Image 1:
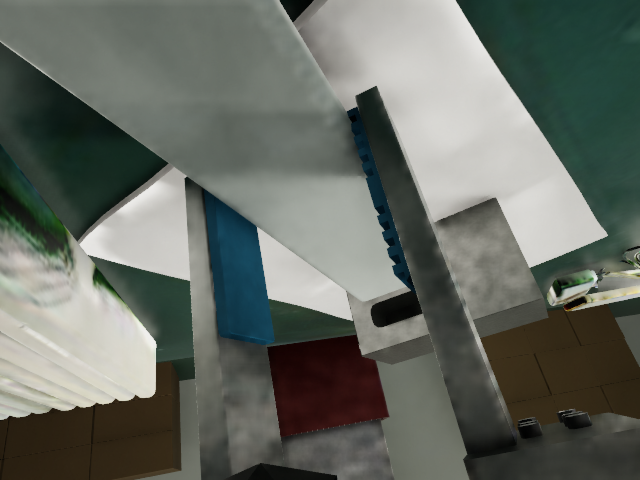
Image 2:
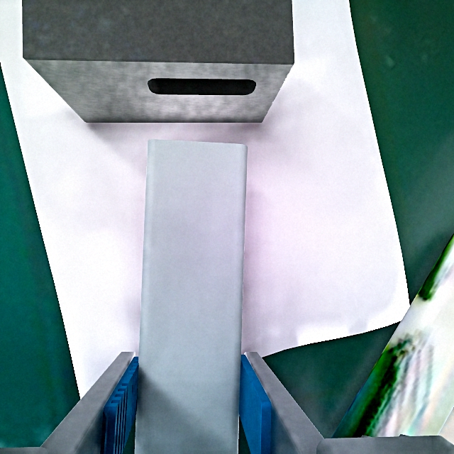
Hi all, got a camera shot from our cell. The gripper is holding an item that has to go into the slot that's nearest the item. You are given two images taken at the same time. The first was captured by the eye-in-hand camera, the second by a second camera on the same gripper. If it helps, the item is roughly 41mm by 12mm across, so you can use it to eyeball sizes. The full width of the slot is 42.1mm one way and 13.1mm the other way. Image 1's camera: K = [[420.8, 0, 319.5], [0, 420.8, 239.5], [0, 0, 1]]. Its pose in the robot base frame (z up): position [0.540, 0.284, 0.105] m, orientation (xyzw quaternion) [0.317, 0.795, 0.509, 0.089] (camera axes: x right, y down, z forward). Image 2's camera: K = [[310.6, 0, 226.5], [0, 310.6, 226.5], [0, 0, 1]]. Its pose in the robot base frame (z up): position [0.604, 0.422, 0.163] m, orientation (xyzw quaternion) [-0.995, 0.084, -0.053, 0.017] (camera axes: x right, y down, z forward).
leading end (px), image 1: (394, 277)
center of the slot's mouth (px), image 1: (409, 304)
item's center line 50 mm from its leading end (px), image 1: (357, 238)
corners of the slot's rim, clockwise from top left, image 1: (368, 306), (444, 278), (453, 303), (374, 329)
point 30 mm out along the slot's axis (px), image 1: (388, 290)
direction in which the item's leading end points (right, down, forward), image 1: [0.43, 0.37, 0.82]
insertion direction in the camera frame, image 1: [0.48, 0.33, 0.81]
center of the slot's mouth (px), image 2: (202, 87)
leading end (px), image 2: (198, 145)
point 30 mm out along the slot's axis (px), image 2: (205, 162)
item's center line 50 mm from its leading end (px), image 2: (193, 266)
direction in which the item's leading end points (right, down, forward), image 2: [0.03, -1.00, 0.03]
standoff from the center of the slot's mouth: 0.0210 m
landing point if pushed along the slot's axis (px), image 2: (196, 96)
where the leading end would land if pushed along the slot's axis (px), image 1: (408, 288)
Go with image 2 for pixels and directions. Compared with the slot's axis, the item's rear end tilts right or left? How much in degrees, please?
left, 4 degrees
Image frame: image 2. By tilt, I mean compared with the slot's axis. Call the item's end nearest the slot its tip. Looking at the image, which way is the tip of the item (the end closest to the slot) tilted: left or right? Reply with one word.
right
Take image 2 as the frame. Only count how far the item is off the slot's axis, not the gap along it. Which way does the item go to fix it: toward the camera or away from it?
Toward the camera, 8.0 mm.
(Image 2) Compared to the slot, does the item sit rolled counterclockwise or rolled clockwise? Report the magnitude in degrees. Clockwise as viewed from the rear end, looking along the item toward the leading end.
counterclockwise, 1 degree
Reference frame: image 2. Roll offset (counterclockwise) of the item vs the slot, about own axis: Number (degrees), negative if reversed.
1
